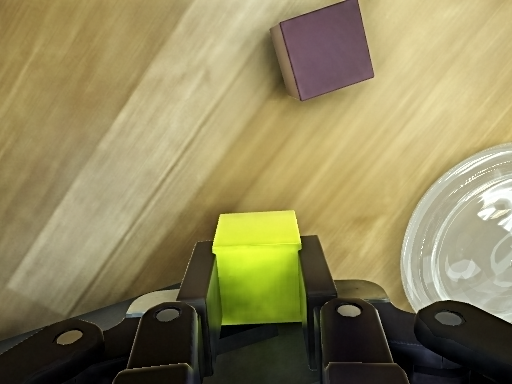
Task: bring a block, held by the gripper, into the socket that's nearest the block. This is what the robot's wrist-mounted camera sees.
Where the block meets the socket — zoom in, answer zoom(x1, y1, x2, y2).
zoom(130, 94, 420, 384)
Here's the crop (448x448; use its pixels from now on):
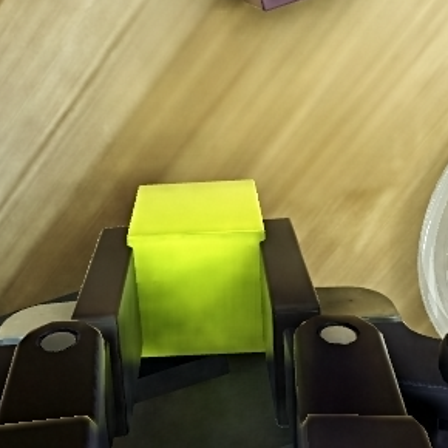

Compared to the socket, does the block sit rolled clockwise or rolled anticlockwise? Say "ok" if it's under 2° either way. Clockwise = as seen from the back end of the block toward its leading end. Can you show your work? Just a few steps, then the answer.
Across its leading end, its midline runs from (144, 321) to (262, 316)
Matched to the socket, that would run from (144, 325) to (261, 312)
So it's rolled about 6° clockwise
=> clockwise

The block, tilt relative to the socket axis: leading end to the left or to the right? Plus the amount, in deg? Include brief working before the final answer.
Leading end at (203, 318)
20 mm back along its center line: (197, 234)
If it were straight, that would be at (174, 238)
The difference has a component of 22.7 px to the right
At about 4.9 px/mm, that's 22.7 / 4.9 = 4.6 mm
Its back end leans asin(4.6 / 20) = 13° that way, so its leading end points to the left
=> 13° left

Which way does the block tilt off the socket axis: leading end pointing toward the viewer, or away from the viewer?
away

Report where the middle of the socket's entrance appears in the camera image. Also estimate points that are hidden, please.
(154, 351)

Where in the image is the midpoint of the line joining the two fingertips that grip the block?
(199, 273)

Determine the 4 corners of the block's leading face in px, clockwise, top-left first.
(148, 290), (257, 284), (268, 353), (138, 358)

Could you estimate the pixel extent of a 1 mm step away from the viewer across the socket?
2.6

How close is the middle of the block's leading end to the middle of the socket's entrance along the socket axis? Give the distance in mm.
4.6 mm
